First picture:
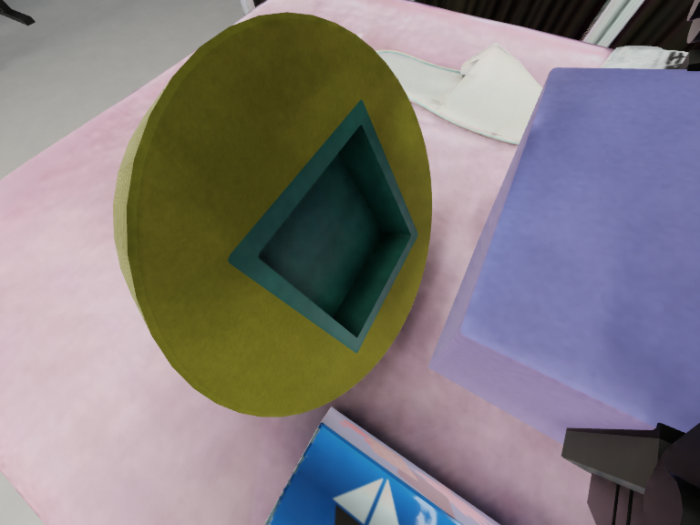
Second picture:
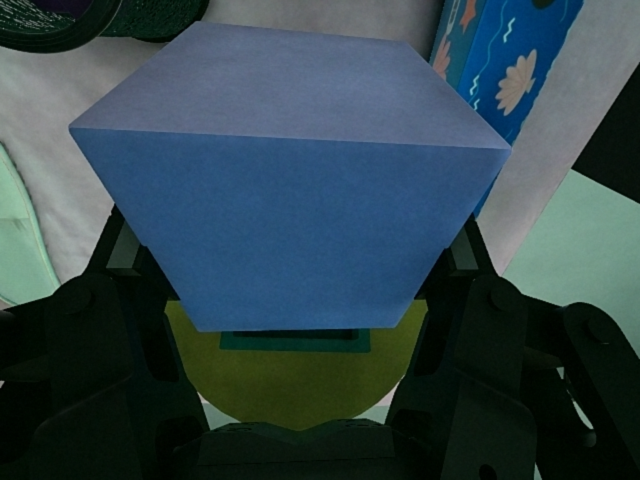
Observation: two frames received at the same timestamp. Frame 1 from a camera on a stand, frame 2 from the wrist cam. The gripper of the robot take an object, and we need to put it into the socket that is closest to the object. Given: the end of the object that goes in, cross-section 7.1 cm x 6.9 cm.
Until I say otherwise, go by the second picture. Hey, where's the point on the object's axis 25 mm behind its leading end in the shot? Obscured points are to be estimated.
[298, 208]
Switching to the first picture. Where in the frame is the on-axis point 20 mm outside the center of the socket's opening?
[396, 248]
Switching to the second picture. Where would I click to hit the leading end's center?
[299, 251]
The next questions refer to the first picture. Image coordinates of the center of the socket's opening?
[359, 242]
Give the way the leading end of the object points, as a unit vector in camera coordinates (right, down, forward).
[-0.85, -0.33, 0.41]
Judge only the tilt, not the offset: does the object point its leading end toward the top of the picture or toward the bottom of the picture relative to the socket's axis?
Up
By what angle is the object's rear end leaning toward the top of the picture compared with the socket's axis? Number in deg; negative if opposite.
-9
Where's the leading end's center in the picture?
[471, 256]
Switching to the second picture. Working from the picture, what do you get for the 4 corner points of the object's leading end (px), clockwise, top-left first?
[233, 198], [365, 199], [394, 329], [197, 333]
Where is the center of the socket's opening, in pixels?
[299, 275]
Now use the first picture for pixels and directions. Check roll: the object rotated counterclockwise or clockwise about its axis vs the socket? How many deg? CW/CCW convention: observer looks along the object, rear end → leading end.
Counterclockwise, 3 degrees
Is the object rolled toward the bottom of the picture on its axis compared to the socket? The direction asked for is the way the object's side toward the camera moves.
Yes
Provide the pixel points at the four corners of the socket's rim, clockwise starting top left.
[361, 123], [411, 235], [357, 338], [256, 256]
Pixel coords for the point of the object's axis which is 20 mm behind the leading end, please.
[546, 278]
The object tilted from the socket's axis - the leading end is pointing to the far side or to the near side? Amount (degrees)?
Near side, 15 degrees
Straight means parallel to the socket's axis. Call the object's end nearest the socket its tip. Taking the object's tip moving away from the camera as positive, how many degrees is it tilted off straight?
-15°
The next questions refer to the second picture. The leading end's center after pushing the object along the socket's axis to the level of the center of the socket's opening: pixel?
[300, 281]
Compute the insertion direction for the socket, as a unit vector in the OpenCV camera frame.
[-0.05, 0.40, 0.92]
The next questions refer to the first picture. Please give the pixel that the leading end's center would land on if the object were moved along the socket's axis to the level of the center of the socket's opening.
[354, 239]
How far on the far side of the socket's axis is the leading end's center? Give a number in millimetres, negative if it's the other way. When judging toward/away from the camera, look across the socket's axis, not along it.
-4
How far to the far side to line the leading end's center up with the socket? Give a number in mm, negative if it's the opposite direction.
4
